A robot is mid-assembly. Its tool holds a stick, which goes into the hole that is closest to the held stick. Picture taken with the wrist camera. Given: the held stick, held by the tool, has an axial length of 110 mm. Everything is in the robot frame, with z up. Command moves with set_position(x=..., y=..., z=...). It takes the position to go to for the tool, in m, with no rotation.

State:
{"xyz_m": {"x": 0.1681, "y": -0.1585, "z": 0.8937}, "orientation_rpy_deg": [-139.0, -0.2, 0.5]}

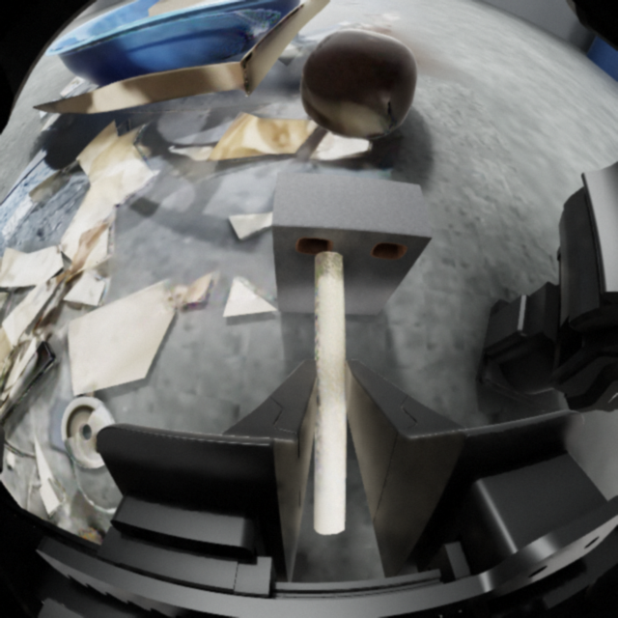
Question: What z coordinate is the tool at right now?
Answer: 0.8937 m
